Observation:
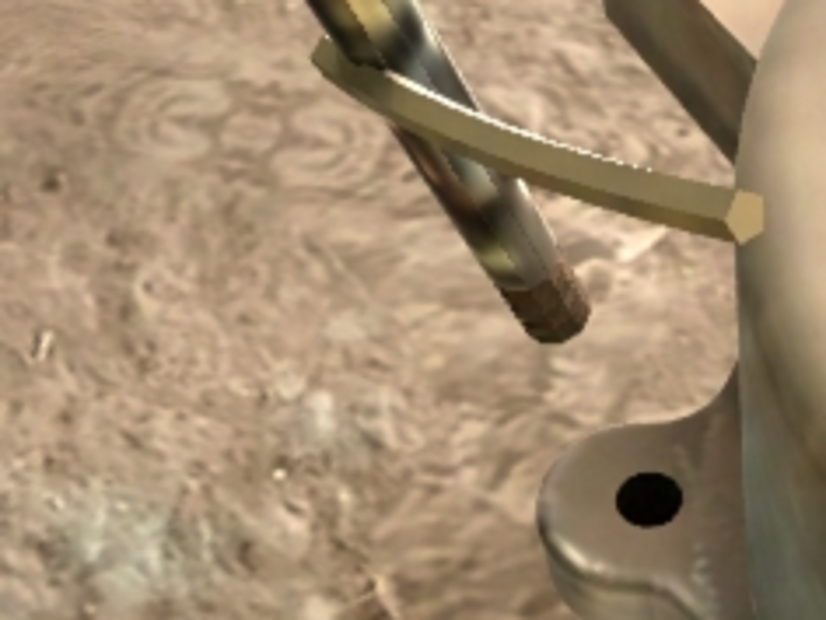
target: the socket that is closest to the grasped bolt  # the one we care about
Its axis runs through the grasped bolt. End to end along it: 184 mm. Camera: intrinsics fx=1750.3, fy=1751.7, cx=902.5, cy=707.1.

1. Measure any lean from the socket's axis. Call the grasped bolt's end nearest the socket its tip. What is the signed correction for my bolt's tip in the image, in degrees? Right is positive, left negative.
-12°
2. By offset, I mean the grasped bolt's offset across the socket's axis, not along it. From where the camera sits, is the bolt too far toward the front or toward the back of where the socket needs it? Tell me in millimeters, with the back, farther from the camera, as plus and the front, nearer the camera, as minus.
-1.4 mm
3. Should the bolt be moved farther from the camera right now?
Yes
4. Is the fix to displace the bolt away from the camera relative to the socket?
Yes
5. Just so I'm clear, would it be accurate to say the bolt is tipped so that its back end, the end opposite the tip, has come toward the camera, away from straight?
Yes
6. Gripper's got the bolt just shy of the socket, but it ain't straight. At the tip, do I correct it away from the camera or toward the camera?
Toward
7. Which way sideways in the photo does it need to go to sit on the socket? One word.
right
